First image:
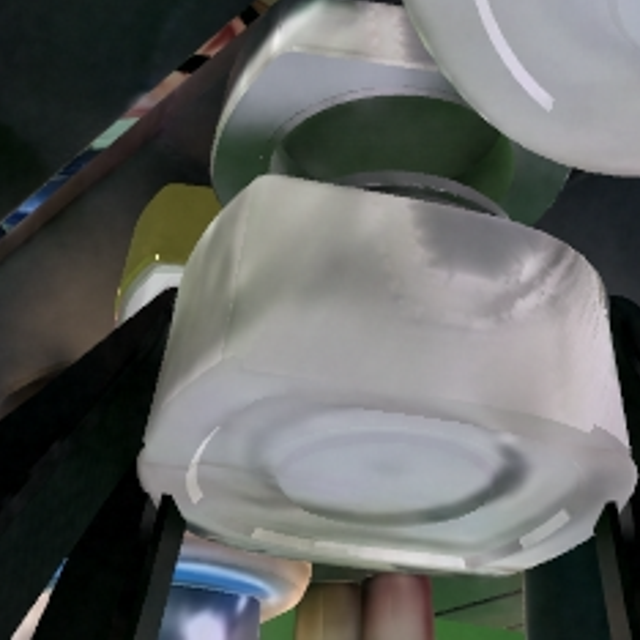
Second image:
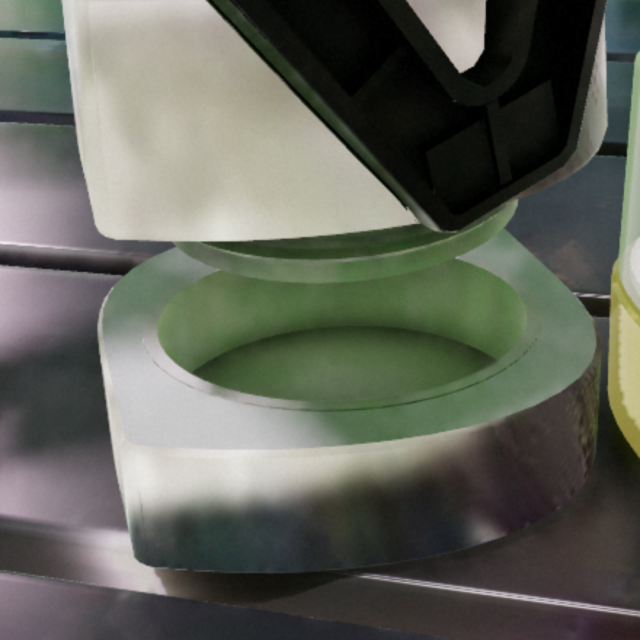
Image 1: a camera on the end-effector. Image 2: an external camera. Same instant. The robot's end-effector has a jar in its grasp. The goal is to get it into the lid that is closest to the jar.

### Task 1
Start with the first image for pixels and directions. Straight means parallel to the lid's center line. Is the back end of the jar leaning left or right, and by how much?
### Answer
Left, 4°
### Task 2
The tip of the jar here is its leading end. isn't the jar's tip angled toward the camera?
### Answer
no
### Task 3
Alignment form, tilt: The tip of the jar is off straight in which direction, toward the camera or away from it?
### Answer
The tip is off straight by 4° away from the camera.
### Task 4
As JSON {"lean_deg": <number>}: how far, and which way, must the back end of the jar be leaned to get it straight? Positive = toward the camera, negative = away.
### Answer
{"lean_deg": -4}
